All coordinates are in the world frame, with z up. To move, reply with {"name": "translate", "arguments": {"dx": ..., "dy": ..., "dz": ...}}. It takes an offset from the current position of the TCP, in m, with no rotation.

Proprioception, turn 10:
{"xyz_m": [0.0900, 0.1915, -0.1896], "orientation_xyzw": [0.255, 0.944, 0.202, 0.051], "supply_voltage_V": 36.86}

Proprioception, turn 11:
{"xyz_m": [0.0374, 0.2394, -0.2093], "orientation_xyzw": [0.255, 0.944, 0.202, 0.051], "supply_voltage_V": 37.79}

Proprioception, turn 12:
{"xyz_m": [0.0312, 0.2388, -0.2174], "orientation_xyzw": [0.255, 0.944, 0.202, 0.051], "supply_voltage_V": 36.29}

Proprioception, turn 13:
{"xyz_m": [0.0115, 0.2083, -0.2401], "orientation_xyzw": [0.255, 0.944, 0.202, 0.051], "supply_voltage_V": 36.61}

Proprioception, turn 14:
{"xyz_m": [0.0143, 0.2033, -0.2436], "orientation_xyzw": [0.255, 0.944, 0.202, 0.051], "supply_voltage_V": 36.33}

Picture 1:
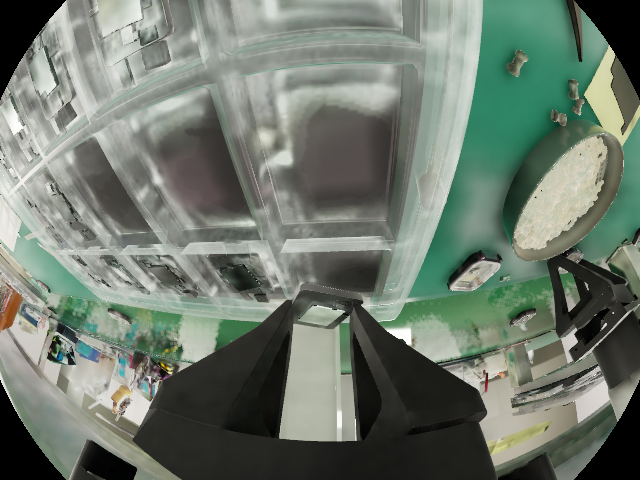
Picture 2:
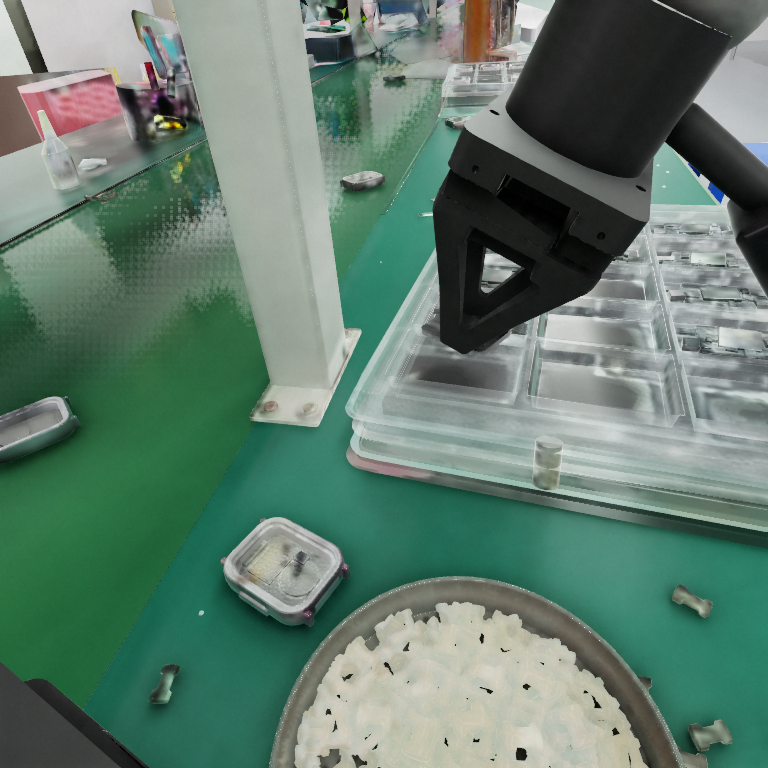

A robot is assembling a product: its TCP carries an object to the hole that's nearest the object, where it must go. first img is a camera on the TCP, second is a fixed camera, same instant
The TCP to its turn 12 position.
{"name": "translate", "arguments": {"dx": 0.0169, "dy": 0.0355, "dz": 0.0262}}
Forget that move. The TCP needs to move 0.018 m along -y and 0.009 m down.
{"name": "translate", "arguments": {"dx": 0.0000, "dy": -0.0180, "dz": -0.0090}}
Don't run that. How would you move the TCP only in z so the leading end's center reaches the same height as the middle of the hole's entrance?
{"name": "translate", "arguments": {"dx": 0.0000, "dy": 0.0000, "dz": -0.0095}}
